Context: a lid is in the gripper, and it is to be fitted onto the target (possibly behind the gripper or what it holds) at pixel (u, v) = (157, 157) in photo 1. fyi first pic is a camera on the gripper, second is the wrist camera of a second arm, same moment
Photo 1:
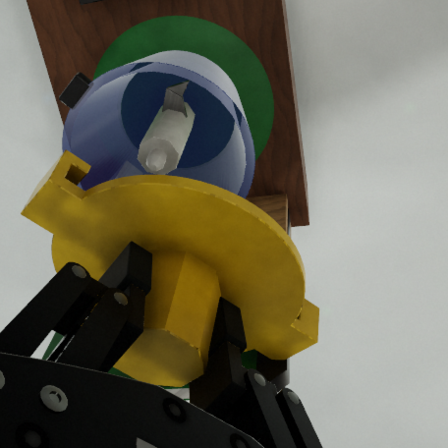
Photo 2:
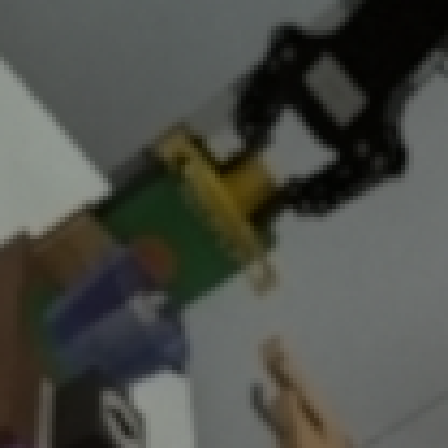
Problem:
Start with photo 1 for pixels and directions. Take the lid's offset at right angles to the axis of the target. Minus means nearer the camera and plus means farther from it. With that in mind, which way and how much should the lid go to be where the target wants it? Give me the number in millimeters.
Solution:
-1.2 mm
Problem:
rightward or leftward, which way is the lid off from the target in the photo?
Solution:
rightward
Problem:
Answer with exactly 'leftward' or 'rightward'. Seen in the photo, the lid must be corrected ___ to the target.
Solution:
leftward
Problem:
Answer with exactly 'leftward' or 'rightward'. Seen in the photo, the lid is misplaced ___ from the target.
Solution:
rightward
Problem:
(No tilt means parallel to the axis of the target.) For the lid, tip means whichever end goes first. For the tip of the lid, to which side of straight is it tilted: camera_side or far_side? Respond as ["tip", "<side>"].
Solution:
["tip", "camera_side"]
